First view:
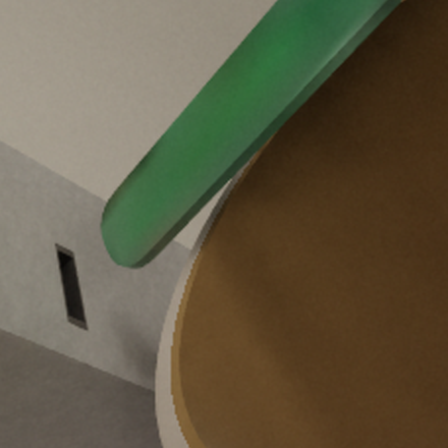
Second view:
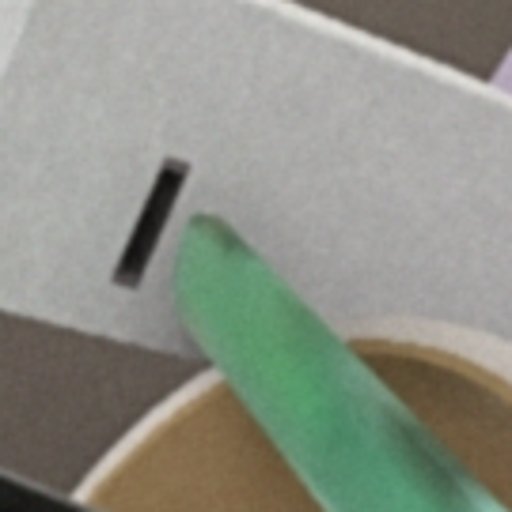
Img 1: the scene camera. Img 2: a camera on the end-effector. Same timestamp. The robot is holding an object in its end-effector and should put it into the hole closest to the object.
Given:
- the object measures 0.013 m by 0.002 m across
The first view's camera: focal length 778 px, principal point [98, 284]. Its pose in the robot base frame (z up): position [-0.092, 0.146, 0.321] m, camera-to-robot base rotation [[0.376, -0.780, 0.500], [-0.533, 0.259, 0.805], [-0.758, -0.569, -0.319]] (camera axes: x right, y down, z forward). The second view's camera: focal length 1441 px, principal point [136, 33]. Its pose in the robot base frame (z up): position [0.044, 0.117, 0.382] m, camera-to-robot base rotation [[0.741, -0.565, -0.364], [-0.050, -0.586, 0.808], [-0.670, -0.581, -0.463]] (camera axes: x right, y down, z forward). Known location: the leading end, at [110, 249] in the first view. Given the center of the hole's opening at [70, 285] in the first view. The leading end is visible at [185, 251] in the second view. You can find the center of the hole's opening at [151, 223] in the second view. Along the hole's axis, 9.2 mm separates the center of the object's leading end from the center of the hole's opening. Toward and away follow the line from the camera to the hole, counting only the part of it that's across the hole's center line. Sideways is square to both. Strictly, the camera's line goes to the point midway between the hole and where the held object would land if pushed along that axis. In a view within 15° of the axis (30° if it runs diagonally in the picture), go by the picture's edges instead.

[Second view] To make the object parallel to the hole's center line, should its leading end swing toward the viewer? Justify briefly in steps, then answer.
If it were straight, the object would be seen about 35° from end-on
It's seen about 30° from end-on
Its tail end leans 35 - 30 = 5° toward the viewer, so its leading end points away from the viewer
Answer: Yes
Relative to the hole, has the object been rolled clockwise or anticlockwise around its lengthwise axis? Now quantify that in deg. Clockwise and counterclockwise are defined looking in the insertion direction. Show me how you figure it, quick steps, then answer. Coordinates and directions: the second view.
Across its leading end, its midline runs from [177, 289] to [194, 213]
Matched to the hole, that would run from [169, 287] to [202, 215]
So it's rolled about 13° anticlockwise
Answer: Anticlockwise, 13°
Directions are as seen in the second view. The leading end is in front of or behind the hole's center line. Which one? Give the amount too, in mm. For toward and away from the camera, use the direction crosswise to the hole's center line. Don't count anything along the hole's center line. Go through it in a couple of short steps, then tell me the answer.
The second view: leading end at [185, 251], hole at [151, 223]
The first view: leading end at [110, 249], hole at [70, 285]
Let g be the gap along the axis, d the offset away from the second view's camera, and s the offset downward in the second view
s ≈ -0.4 mm
In the second view it looks 5.3 mm out along the axis: 0.54 g + 0.84 d = 5.3
In the first view it looks 8.1 mm out along the axis: 0.86 g + 0.13 d - 0.49 s = 8.1
Solving: g = 9.1 mm, d = 0.4 mm
Answer: Behind, 0.4 mm
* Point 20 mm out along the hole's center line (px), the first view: [157, 203]
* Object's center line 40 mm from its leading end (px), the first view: [297, 43]
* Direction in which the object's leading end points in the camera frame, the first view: [-0.57, 0.61, 0.55]
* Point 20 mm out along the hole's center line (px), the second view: [222, 290]
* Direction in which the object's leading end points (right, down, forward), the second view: [-0.29, -0.24, 0.93]
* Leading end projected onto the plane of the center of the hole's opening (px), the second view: [154, 222]
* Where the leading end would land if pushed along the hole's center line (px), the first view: [72, 285]
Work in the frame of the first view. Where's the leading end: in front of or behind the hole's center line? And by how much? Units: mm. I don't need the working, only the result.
Behind, 0.5 mm
